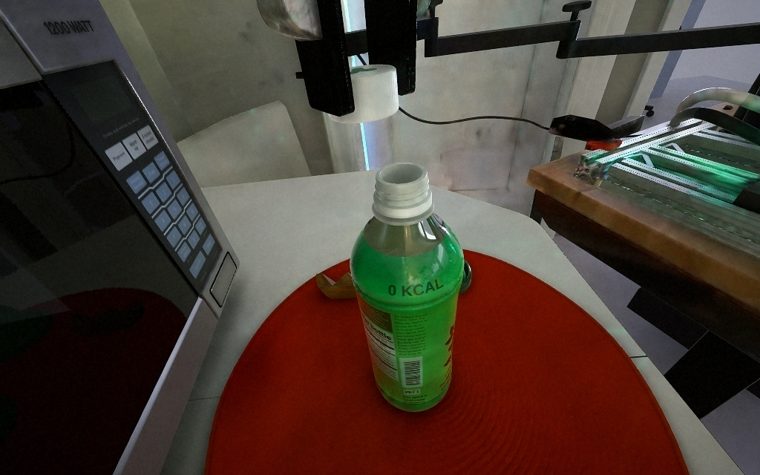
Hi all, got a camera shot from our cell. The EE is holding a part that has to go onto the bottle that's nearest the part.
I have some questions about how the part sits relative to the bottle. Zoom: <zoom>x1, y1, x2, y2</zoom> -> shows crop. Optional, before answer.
<zoom>290, 10, 500, 220</zoom>
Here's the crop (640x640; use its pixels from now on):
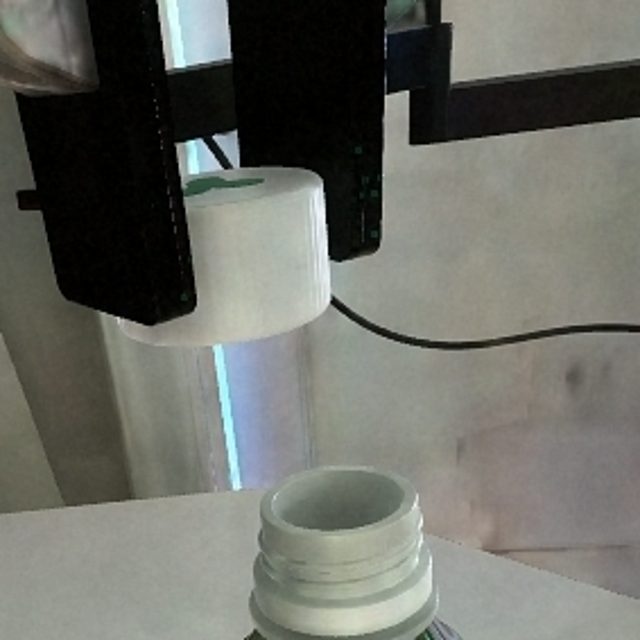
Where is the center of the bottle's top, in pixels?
(337, 497)
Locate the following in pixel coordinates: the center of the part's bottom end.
(225, 314)
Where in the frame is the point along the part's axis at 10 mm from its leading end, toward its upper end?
(215, 238)
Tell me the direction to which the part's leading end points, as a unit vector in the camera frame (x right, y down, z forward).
[0.10, 0.78, 0.61]
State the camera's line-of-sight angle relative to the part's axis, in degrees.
75
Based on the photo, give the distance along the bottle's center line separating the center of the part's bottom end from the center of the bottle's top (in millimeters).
28.7
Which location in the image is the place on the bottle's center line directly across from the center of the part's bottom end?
(326, 309)
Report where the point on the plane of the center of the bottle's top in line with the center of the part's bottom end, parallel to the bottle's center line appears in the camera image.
(248, 498)
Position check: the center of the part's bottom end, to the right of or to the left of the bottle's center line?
Left
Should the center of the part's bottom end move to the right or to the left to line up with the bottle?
Right
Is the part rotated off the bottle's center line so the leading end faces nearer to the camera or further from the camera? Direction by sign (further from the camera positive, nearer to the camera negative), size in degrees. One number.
0
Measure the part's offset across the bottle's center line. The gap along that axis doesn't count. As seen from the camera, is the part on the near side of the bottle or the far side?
far
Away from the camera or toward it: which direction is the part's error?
Away from the camera.
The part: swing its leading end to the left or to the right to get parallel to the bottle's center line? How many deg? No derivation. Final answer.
0°
